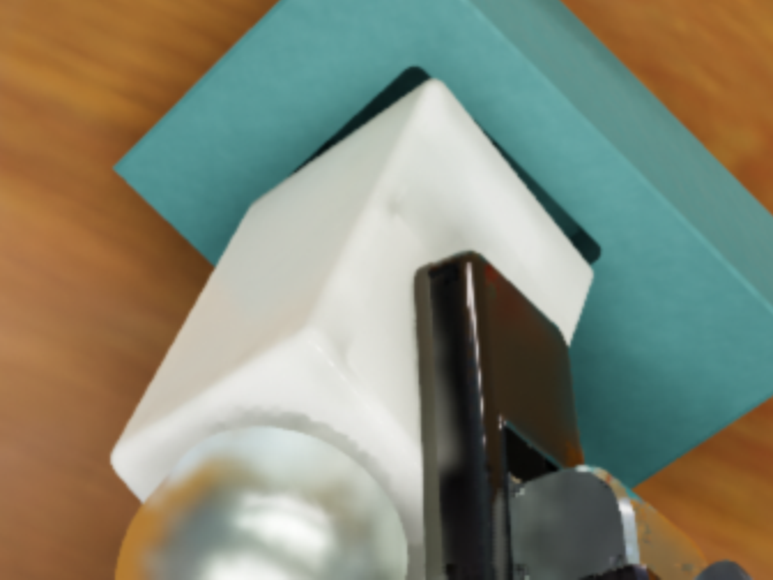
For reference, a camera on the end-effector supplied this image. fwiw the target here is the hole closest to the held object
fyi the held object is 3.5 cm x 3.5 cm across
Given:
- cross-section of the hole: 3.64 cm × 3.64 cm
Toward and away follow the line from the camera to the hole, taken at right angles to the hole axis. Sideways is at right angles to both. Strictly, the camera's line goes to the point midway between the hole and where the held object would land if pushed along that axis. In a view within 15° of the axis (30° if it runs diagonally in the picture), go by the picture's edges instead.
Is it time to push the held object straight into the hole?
No. Twist the held object 7° anticlockwise, as seen from its tail end. Then slide it straight in.
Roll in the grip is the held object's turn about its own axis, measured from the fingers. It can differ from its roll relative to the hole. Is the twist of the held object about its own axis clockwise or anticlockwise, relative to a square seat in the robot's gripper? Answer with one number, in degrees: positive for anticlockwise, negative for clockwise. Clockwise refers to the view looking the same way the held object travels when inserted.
8
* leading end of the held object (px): [419, 237]
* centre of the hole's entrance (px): [418, 235]
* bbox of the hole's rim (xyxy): [240, 60, 607, 395]
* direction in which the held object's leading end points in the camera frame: [0.23, -0.31, 0.92]
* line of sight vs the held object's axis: 30°
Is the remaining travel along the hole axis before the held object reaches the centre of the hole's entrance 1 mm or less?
yes
